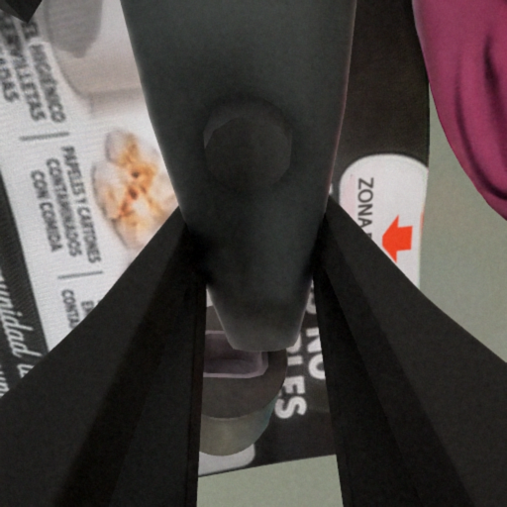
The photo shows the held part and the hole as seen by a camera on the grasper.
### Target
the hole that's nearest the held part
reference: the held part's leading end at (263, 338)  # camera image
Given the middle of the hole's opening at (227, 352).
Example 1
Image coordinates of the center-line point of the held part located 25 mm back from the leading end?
(261, 308)

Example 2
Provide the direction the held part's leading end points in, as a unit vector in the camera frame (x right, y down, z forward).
[0.05, 0.60, 0.80]

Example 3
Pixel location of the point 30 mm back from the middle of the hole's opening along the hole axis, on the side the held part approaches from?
(231, 304)

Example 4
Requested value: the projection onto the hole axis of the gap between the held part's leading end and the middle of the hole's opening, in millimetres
4.9

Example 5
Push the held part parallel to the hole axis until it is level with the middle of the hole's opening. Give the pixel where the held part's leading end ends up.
(261, 345)

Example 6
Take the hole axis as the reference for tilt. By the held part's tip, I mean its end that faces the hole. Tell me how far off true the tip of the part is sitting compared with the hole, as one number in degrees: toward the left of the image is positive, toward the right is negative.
-7.3°

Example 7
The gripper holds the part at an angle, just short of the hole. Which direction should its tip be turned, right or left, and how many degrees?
Left, 7.3 degrees

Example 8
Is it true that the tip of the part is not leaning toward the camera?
Yes

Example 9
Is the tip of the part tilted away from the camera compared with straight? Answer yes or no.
yes

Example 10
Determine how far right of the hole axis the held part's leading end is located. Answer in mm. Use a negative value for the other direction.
12.6

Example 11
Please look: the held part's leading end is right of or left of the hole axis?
right

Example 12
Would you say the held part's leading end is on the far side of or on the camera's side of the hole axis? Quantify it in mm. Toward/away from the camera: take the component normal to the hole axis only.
5.6 mm to the far side
